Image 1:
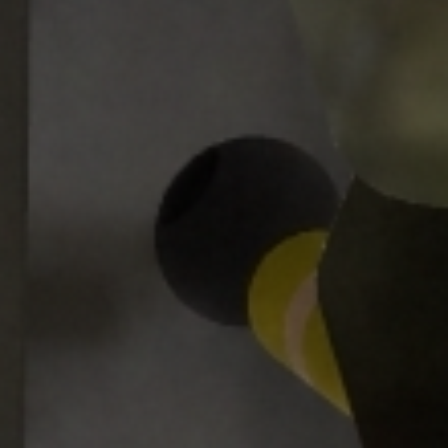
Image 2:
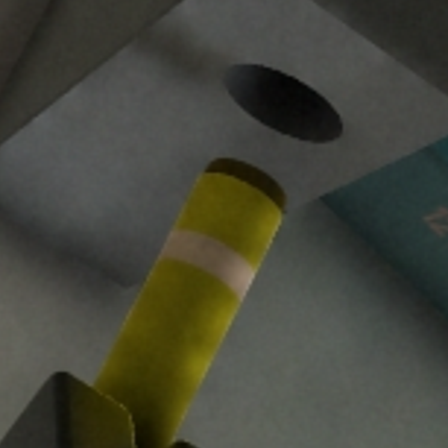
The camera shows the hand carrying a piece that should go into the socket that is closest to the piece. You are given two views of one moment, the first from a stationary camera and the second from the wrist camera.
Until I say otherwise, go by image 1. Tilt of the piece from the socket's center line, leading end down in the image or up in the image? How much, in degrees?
0.4 deg down

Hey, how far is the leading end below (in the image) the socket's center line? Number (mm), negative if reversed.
1.7

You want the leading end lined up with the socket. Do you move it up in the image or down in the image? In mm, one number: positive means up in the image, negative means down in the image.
1.7

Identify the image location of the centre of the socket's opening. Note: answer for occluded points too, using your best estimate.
(251, 232)

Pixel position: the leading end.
(305, 290)

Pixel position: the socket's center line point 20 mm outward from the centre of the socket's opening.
(379, 326)

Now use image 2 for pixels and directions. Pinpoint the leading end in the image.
(249, 180)

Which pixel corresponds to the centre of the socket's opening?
(282, 104)

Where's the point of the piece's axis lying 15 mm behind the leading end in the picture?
(174, 330)

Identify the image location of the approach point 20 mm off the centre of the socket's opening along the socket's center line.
(182, 303)

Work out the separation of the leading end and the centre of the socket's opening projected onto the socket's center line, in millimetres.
6.8

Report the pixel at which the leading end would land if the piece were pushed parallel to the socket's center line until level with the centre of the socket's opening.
(282, 113)

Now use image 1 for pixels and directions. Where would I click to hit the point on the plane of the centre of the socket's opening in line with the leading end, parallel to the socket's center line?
(263, 260)
